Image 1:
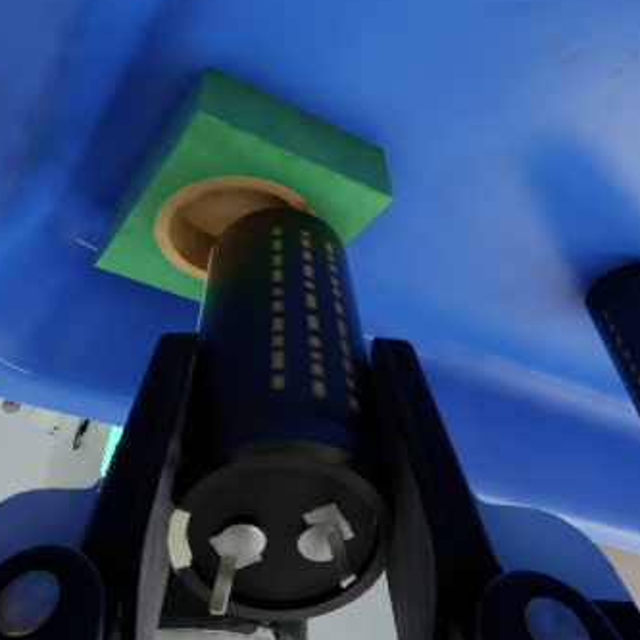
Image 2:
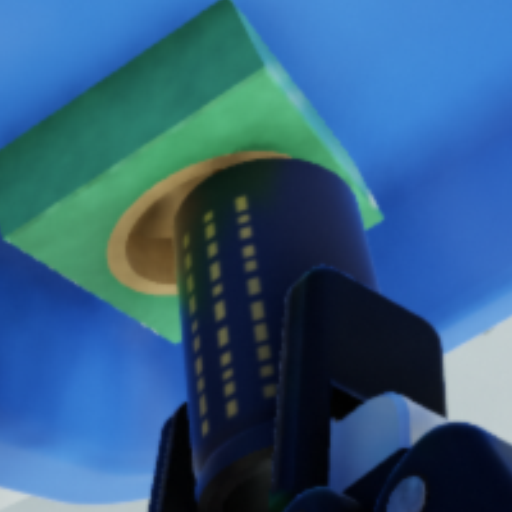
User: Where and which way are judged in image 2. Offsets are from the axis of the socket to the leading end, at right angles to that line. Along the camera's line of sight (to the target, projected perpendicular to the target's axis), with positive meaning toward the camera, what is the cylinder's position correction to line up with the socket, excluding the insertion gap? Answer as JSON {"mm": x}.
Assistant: {"mm": -5.1}
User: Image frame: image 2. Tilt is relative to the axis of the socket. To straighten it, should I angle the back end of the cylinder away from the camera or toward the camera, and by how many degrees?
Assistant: Away from the camera, 13 degrees
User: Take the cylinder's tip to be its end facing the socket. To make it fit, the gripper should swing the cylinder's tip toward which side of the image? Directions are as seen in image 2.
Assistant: Left
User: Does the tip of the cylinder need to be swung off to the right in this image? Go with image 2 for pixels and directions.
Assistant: No.
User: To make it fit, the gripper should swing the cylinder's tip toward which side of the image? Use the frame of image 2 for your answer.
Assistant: Left
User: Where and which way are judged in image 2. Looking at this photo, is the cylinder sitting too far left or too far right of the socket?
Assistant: It's sitting too far right.
